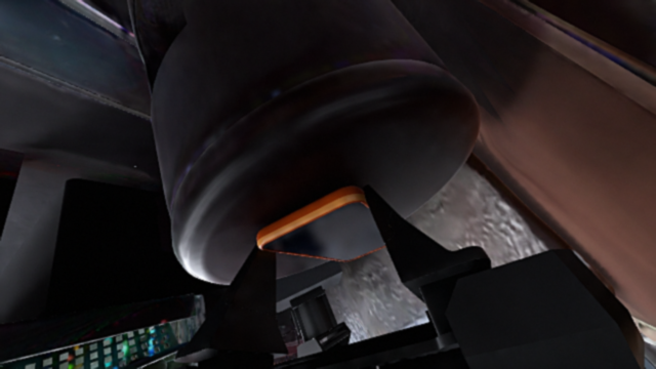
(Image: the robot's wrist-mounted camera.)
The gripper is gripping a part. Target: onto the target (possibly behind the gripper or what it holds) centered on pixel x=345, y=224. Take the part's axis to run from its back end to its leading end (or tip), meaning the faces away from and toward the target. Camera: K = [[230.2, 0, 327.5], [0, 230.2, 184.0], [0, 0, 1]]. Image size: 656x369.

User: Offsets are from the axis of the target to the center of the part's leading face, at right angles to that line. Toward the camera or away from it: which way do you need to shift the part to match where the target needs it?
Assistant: Away
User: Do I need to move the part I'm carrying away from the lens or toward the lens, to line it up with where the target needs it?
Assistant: I need to move it away from the lens.
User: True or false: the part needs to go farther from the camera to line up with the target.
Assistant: True
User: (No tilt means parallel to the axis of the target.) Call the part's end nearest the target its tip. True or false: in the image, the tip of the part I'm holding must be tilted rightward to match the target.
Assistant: False
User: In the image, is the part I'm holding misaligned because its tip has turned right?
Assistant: Yes
